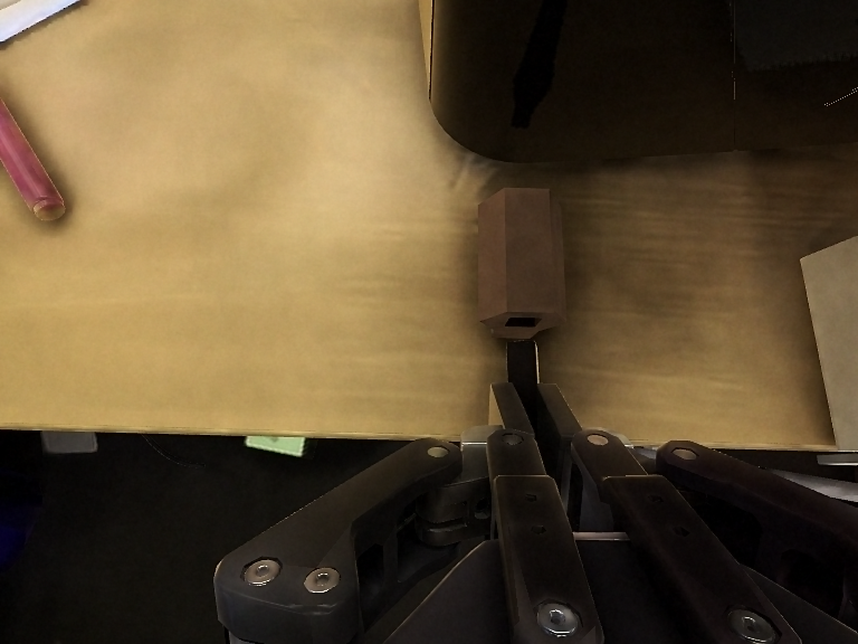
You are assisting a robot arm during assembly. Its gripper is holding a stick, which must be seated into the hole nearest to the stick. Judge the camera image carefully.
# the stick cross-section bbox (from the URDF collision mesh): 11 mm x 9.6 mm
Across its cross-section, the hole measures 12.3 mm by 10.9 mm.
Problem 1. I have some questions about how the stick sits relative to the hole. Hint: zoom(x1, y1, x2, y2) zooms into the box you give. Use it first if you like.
zoom(440, 280, 580, 420)
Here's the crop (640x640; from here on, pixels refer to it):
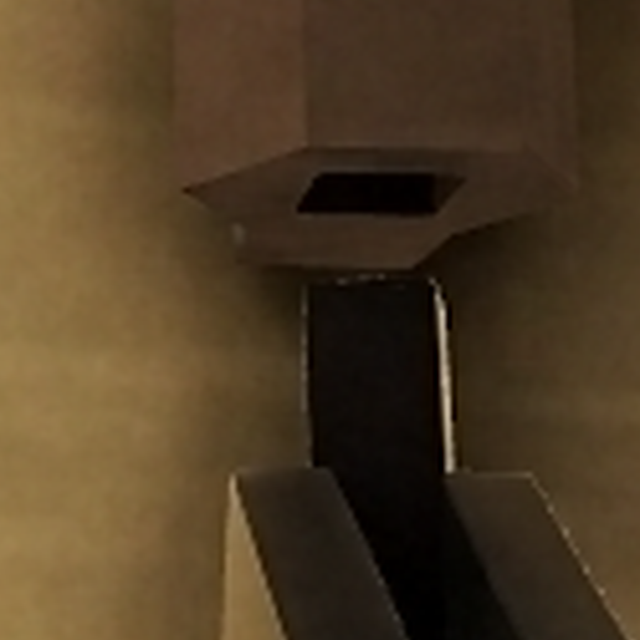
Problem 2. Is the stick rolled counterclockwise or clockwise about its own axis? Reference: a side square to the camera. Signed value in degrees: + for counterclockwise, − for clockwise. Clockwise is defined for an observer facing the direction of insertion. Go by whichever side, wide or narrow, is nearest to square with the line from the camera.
5
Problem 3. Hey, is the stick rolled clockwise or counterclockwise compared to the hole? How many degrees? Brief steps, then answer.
Across its leading end, its midline runs from [308, 294] to [440, 286]
Matched to the hole, that would run from [308, 290] to [439, 290]
So it's rolled about 16° counterclockwise
Answer: Counterclockwise, 16°
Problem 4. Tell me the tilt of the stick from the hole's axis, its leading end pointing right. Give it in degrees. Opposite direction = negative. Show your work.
Leading end at [374, 290]
20 mm back along its center line: [386, 562]
If it were straight, that would be at [381, 561]
The difference has a component of 5.6 px right
At about 14.21 px/mm, that's 5.6 / 14.21 = 0.4 mm
Its rear end leans asin(0.4 / 20) = 1° that way, so its leading end points left
Answer: -1
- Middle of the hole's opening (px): [378, 195]
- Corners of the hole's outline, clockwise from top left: [319, 172], [470, 175], [433, 216], [292, 213]
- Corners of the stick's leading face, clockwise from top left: [299, 278], [435, 271], [445, 301], [316, 308]
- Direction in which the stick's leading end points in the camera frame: [0.00, -0.97, 0.25]
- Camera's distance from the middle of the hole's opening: 18.0 cm
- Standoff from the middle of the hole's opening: 7.3 mm
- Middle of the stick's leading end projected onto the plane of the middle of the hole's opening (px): [371, 194]
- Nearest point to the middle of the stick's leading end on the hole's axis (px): [381, 290]
